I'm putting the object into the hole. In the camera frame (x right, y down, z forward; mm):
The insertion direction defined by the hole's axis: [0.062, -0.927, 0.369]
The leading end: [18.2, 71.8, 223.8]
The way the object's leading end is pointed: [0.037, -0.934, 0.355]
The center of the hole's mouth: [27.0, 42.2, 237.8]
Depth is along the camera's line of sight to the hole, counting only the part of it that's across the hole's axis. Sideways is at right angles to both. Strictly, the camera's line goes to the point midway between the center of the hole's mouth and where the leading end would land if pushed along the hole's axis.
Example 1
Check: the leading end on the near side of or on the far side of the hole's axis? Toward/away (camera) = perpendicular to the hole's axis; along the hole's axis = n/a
near side
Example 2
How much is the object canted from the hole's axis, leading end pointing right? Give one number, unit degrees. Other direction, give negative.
-1
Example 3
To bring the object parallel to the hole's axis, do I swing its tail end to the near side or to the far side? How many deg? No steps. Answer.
1° to the near side
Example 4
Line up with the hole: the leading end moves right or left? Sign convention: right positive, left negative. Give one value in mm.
7
